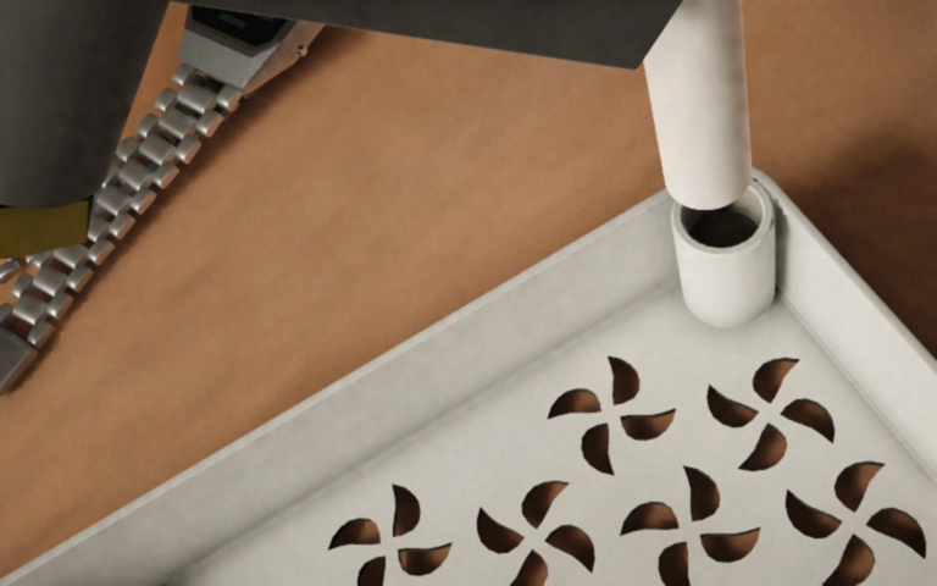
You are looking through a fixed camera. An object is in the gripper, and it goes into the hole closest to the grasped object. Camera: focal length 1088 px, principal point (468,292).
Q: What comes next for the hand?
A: Move the object 2 mm right and 6 mm away from the camera. Then guide it straight in.

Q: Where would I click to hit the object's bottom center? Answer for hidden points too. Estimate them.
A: (707,175)

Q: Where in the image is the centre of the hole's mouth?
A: (722,213)

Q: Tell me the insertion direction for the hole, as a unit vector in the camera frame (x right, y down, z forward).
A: [0.24, 0.48, 0.84]

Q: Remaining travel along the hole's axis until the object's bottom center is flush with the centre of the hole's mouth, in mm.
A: 19 mm

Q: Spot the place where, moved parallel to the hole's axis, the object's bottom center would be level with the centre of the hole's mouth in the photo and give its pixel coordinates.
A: (714,243)

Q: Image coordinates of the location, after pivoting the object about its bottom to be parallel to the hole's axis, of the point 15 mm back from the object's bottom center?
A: (701,109)
